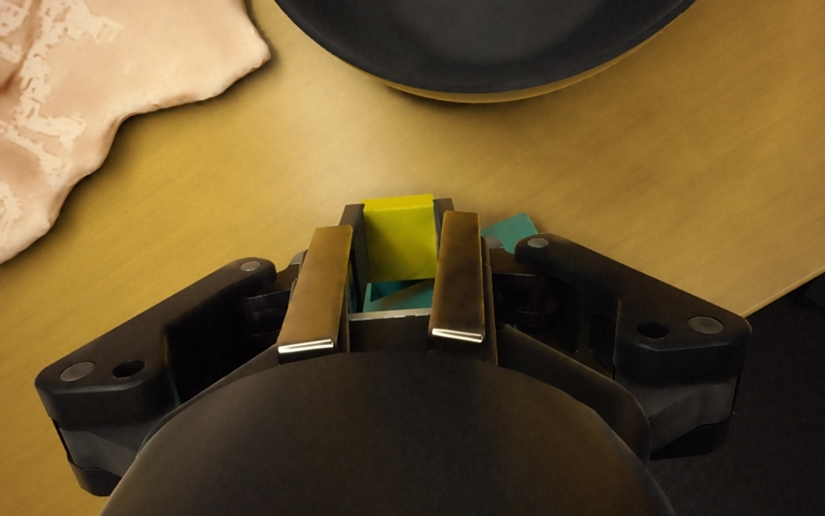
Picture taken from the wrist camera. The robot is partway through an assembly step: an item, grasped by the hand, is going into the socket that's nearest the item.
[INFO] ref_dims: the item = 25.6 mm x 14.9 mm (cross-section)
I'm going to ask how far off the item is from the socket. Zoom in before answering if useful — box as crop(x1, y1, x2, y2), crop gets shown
crop(310, 170, 520, 380)
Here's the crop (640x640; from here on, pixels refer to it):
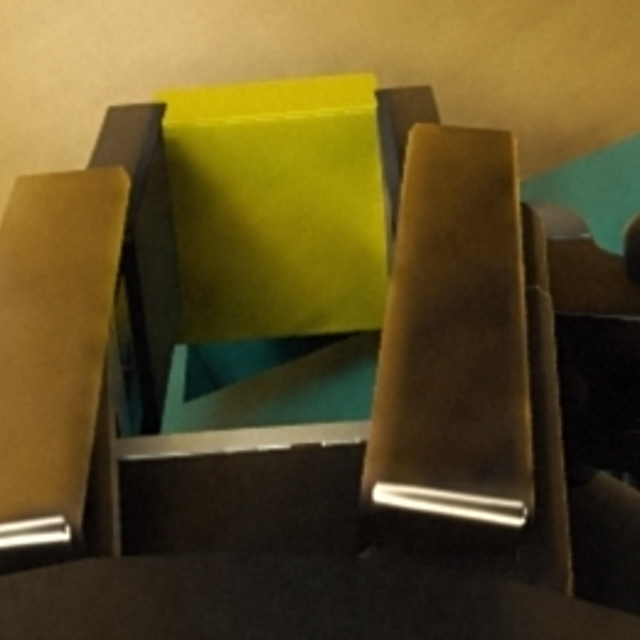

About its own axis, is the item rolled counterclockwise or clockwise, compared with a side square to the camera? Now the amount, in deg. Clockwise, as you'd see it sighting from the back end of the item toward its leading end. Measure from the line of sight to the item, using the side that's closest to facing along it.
clockwise, 1.7°

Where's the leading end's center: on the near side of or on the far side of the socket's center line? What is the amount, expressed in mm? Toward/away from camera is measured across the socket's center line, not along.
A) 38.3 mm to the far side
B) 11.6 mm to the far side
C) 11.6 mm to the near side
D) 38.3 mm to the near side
C

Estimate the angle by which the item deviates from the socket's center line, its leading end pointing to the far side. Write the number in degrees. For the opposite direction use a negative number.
-2.3

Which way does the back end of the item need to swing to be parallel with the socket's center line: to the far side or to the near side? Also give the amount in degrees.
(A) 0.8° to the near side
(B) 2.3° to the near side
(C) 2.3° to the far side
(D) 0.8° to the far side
B

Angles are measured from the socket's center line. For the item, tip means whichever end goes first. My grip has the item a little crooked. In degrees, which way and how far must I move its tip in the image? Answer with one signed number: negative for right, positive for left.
-20.2°

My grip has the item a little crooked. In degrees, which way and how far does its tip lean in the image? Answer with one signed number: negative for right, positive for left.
20.2°
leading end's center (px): (284, 313)
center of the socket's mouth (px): (287, 326)
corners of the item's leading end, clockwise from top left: (178, 299), (389, 281), (398, 329), (171, 348)
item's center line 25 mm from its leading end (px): (264, 106)
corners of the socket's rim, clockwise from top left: (187, 334), (387, 252), (397, 318), (182, 404)
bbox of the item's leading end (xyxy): [171, 281, 398, 348]
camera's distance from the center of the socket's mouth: 21.0 cm
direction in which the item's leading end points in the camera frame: [0.08, 0.93, 0.35]
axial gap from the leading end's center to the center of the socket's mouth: 7.4 mm
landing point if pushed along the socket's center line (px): (310, 364)
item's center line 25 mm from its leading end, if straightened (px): (190, 132)
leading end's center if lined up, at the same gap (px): (262, 278)
